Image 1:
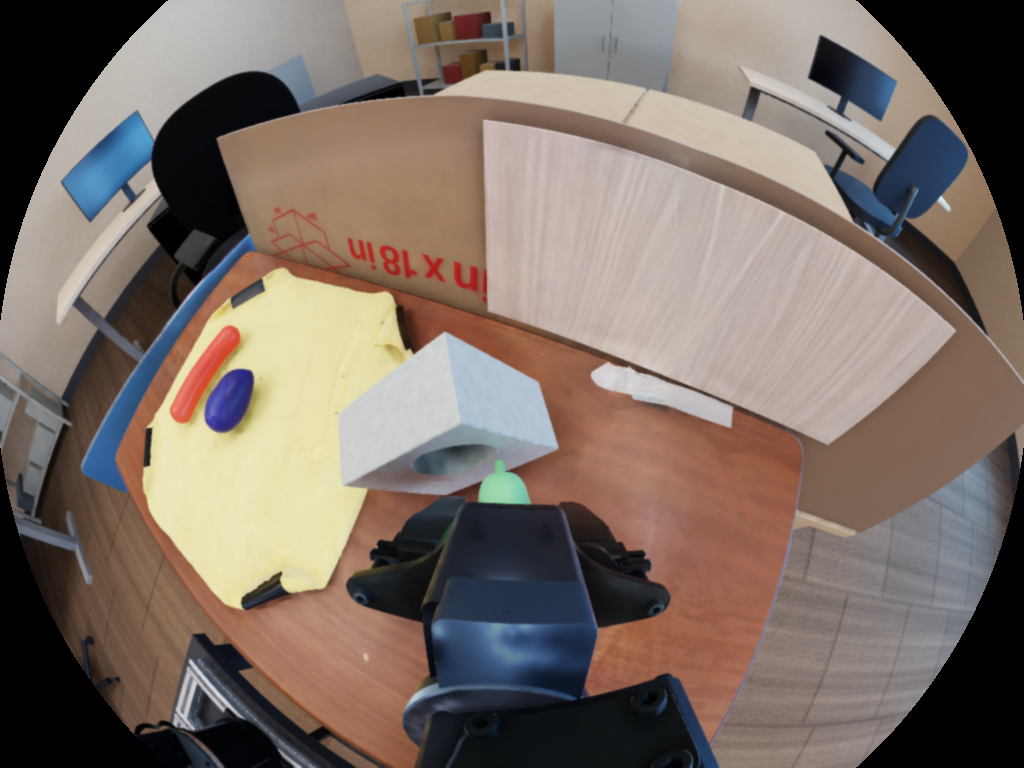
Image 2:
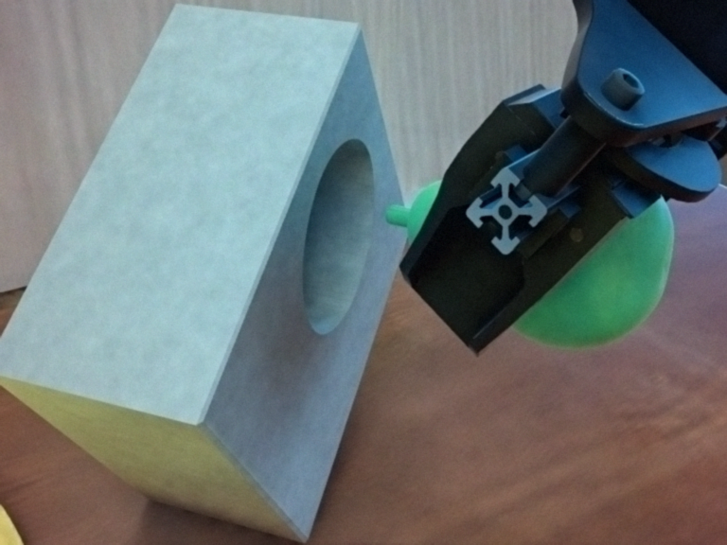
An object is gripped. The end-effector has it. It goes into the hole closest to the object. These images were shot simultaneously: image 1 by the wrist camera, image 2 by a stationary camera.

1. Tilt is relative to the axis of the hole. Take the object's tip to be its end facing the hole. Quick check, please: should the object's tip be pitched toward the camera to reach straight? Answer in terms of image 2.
Yes
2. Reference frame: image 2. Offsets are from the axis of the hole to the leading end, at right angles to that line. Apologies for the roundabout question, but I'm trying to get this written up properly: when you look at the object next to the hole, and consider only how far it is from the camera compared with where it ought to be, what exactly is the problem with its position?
It's too far from the camera
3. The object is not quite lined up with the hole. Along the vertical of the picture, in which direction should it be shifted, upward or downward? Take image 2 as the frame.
Downward
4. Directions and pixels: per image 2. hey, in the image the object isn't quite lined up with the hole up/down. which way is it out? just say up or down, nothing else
up
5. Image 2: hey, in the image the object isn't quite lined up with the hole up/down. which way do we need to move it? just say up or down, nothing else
down
